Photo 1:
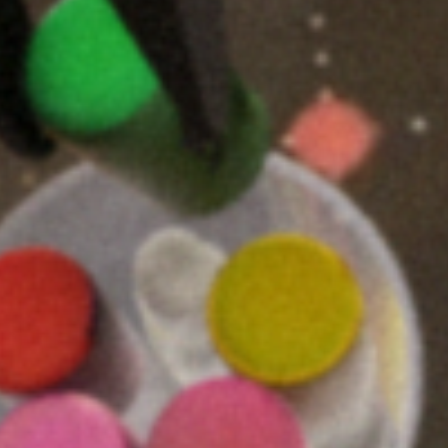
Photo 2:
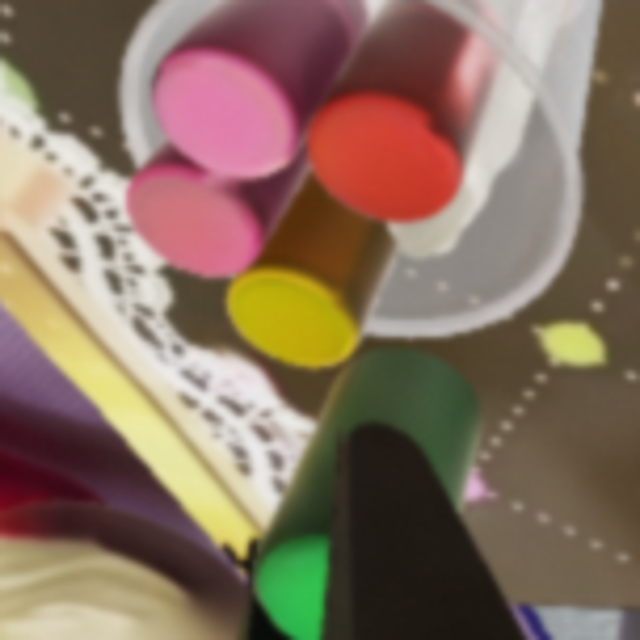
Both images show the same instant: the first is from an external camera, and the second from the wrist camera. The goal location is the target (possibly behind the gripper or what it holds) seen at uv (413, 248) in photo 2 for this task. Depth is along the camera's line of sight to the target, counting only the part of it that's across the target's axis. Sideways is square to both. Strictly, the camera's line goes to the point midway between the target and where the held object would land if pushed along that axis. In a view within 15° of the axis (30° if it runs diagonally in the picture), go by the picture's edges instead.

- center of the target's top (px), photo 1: [165, 254]
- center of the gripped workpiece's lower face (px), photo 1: [196, 143]
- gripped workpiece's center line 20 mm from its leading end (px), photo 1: [113, 70]
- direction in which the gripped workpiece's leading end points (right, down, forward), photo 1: [0.36, 0.37, 0.85]
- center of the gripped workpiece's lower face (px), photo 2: [407, 410]
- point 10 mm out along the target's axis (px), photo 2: [387, 313]
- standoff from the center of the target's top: 15 mm
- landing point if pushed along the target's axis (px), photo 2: [443, 305]
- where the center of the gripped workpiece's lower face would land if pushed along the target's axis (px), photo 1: [220, 196]
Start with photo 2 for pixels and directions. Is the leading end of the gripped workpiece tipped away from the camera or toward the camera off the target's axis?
away
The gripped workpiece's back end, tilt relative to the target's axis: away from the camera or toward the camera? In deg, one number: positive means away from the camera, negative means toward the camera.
-12.3
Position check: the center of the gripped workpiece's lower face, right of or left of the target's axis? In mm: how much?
right, 6 mm
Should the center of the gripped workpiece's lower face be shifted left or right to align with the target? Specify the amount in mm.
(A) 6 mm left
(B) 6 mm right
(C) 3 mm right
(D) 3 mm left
A
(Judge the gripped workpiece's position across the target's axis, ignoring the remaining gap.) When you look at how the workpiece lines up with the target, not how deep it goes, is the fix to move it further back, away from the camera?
No
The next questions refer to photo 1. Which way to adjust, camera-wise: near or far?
Near.
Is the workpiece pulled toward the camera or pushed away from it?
pushed
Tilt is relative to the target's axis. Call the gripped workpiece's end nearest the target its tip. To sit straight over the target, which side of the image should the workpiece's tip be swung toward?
Left
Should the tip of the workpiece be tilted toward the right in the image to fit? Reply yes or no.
no
